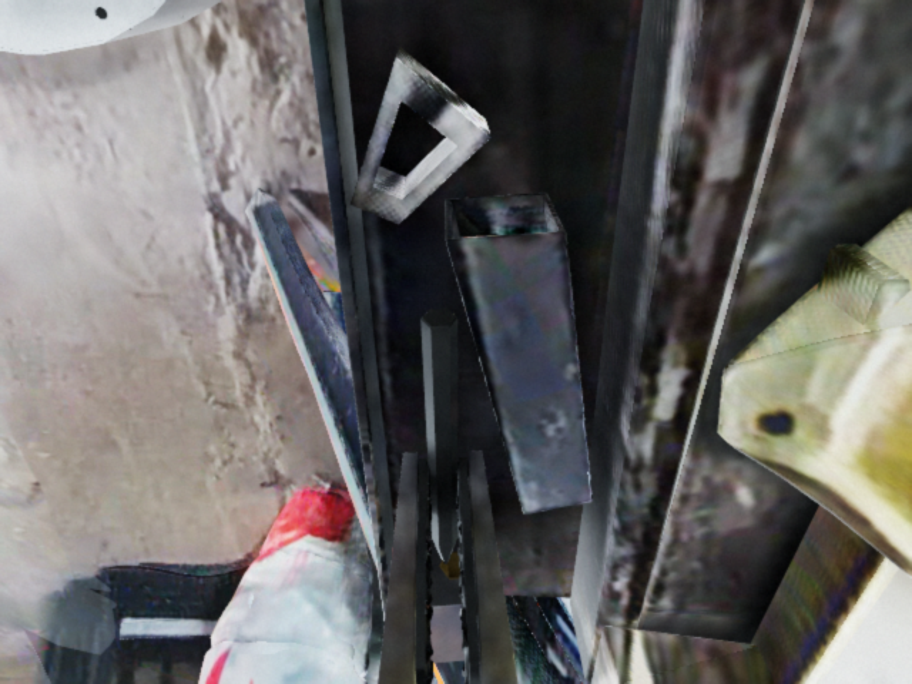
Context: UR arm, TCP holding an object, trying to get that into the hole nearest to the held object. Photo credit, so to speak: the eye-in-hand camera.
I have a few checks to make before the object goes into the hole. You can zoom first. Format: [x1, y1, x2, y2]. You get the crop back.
[390, 480, 550, 640]
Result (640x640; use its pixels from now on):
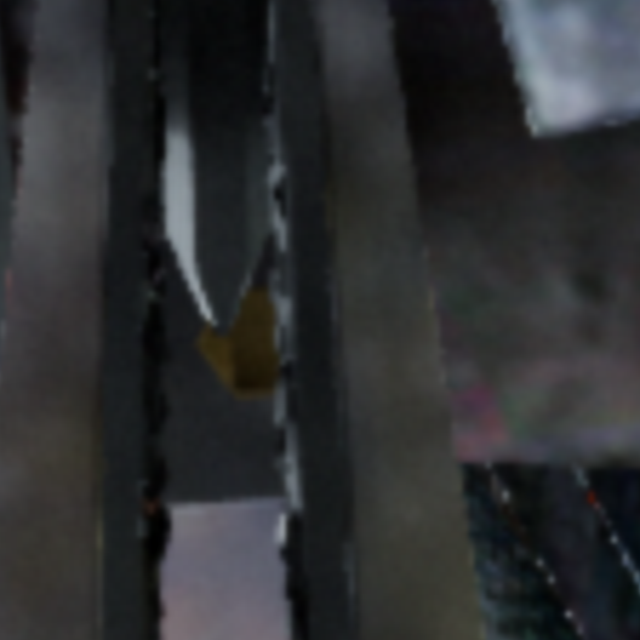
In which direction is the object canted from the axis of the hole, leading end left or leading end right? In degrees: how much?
right, 0.3°
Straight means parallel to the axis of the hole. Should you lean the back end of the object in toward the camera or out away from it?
away
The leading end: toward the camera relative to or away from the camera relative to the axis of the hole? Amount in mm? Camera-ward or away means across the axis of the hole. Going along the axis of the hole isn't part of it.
toward, 3.7 mm
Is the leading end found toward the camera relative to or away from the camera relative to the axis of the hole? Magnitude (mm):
toward, 3.7 mm
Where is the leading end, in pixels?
(221, 332)
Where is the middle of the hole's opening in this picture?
(266, 339)
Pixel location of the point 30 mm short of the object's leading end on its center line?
(215, 100)
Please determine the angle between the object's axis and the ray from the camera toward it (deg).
30.2°
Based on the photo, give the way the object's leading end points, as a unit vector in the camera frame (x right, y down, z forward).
[0.00, 0.78, 0.63]
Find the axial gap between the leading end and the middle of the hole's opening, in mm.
6.1 mm
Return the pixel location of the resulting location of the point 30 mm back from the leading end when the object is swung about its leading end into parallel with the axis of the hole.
(217, 68)
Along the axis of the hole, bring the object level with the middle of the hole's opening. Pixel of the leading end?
(222, 379)
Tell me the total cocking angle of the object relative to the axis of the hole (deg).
5.4°
